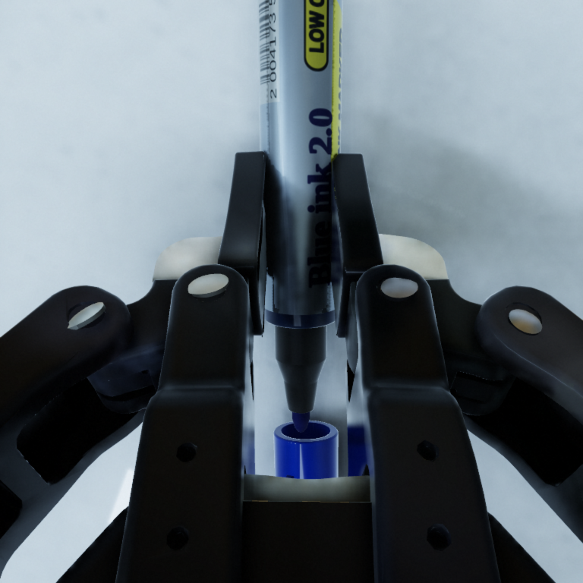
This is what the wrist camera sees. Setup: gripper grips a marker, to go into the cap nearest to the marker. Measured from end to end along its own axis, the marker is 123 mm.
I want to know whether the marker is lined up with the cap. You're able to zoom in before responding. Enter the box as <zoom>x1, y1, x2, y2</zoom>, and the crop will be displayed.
<zoom>200, 320, 370, 490</zoom>
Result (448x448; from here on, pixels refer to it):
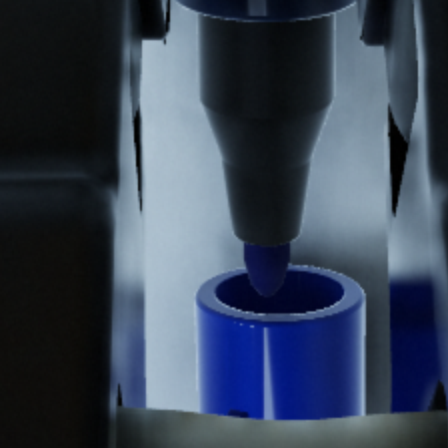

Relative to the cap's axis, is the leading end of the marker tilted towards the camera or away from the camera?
away

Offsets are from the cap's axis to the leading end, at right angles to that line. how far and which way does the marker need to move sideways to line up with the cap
1 mm right

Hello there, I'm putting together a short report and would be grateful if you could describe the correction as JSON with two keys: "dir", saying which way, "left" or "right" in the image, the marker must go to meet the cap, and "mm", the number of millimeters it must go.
{"dir": "right", "mm": 1}

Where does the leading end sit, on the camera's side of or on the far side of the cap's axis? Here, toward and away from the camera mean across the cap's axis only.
camera's side

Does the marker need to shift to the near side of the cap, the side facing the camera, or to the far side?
far

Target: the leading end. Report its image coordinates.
[266, 295]

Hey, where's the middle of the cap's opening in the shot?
[279, 291]

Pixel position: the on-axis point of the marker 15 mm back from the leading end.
[266, 152]

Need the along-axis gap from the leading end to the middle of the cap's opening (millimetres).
2 mm

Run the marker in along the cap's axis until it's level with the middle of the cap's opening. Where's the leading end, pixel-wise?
[267, 318]

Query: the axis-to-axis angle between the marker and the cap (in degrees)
9.6°
